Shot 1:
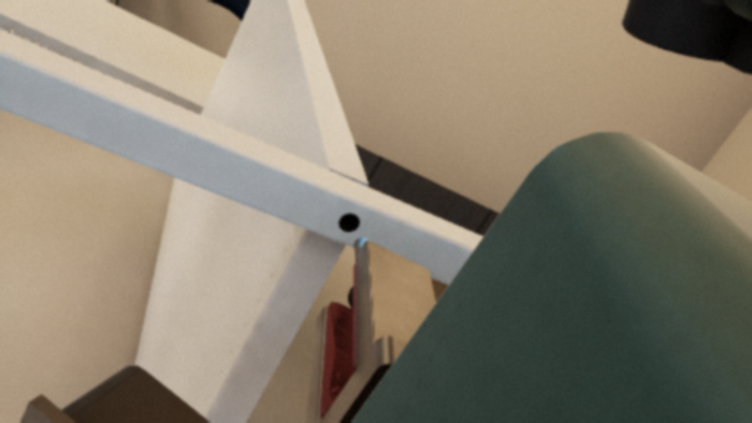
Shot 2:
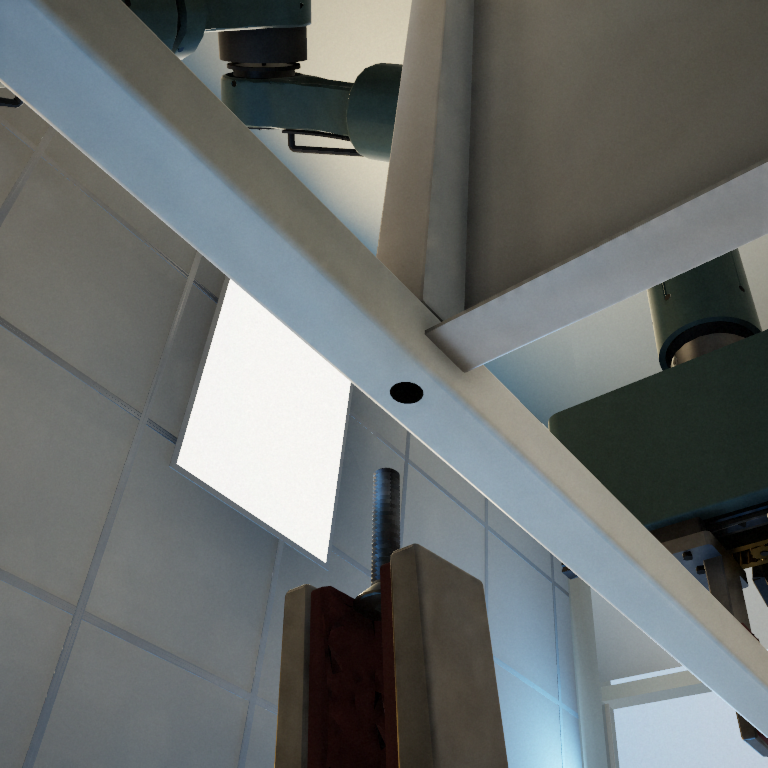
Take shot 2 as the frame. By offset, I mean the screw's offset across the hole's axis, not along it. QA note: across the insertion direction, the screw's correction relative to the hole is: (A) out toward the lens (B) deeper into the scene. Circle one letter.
A
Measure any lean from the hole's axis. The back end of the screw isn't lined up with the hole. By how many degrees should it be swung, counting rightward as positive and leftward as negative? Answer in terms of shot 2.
-4.5°
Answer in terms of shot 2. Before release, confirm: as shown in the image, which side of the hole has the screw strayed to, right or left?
Left
